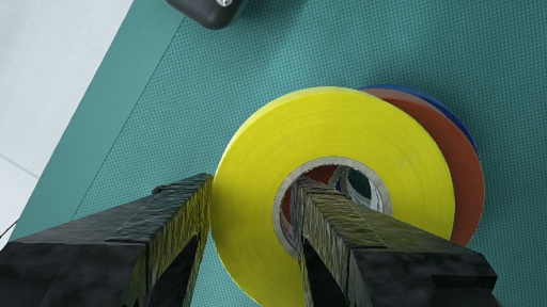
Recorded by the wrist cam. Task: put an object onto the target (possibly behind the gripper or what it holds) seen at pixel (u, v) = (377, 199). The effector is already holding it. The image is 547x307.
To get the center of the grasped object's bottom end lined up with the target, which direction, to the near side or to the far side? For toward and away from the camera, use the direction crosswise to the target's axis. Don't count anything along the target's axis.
far side
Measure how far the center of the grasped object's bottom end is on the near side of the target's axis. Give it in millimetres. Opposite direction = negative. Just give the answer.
6.6
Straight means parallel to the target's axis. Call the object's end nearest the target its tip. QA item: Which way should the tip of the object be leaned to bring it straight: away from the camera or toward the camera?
The tip should be leaned 3.6° toward the camera.
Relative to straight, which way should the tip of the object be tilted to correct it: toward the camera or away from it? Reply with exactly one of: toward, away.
toward
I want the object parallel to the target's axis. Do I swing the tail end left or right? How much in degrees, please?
6.5 degrees left
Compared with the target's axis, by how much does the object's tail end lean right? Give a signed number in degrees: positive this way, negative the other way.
6.5
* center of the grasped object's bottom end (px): (325, 197)
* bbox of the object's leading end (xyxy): [215, 87, 435, 297]
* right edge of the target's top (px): (486, 187)
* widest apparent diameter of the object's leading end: 221 px
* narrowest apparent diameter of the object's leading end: 210 px
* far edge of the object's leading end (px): (340, 296)
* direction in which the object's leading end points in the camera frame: [0.00, -0.21, 0.98]
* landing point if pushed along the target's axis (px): (325, 188)
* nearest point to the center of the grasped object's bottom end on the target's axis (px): (379, 208)
